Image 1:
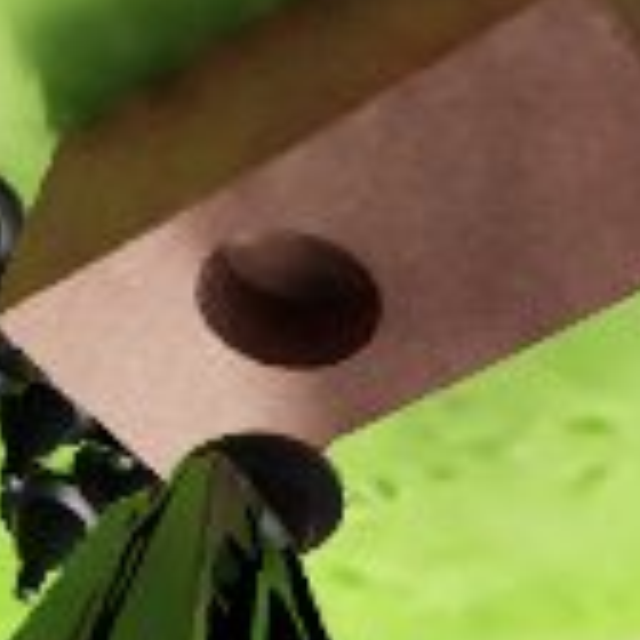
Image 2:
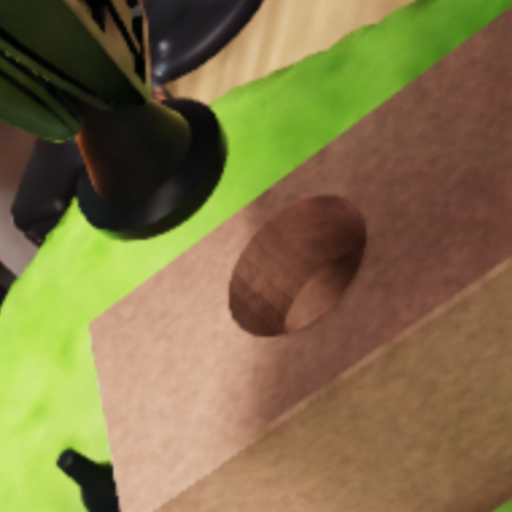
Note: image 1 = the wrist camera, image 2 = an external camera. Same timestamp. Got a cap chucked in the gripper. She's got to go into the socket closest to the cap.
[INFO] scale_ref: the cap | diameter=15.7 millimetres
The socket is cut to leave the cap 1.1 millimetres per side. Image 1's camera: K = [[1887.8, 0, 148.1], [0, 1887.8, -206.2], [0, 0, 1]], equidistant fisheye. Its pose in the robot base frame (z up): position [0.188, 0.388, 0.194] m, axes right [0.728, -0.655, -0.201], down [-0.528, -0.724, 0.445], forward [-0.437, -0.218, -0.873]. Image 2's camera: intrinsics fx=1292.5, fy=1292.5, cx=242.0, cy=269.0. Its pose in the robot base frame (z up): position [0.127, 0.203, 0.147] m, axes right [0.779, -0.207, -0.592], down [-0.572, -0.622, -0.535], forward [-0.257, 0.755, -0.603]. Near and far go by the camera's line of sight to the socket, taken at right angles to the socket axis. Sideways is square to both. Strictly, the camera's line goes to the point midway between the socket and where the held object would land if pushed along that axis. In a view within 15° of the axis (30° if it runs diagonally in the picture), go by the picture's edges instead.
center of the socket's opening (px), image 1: [287, 302]
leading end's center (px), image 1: [254, 486]
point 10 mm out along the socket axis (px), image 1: [272, 374]
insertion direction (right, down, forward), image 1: [0.20, -0.44, 0.87]
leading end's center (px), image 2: [161, 179]
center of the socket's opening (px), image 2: [295, 264]
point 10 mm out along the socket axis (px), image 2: [239, 211]
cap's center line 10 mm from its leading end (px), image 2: [104, 113]
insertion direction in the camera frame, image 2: [0.59, 0.54, 0.60]
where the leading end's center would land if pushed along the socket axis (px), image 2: [285, 293]
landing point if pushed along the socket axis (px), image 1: [289, 330]

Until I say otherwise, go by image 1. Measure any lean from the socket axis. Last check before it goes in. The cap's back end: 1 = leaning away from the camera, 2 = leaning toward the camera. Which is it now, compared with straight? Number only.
2

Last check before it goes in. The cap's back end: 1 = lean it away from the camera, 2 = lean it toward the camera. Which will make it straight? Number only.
1

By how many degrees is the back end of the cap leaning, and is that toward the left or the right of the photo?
9°, toward the right.

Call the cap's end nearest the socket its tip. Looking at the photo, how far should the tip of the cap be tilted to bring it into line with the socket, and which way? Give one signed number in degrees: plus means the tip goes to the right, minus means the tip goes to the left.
9°

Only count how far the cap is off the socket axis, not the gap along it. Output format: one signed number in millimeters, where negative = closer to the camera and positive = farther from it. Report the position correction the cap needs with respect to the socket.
-3.6

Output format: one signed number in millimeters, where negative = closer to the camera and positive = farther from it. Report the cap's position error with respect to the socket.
3.6

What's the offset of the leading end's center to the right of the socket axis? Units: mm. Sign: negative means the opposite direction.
0.7

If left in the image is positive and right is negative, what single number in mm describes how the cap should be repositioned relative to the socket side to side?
+0.7 mm
